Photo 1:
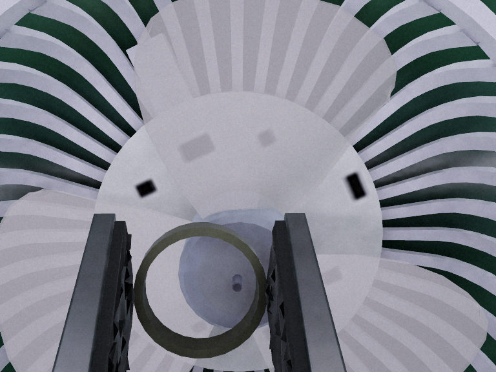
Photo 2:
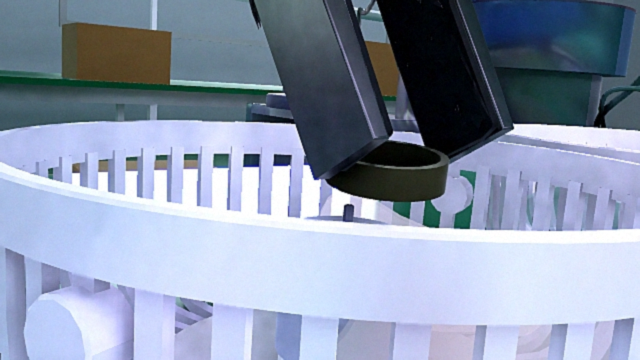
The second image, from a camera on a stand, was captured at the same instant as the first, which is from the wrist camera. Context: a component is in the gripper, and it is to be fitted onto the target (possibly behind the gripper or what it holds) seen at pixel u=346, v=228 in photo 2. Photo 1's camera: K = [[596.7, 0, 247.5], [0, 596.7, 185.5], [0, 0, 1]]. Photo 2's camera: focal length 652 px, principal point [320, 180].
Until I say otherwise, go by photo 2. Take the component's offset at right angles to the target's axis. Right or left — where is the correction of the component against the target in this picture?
Left
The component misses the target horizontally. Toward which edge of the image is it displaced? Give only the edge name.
right
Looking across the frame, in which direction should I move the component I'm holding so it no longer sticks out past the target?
To the left.
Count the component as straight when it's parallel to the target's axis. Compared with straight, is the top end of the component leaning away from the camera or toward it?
Toward
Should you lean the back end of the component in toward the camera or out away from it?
away
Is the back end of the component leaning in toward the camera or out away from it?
toward
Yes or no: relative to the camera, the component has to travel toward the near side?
Yes
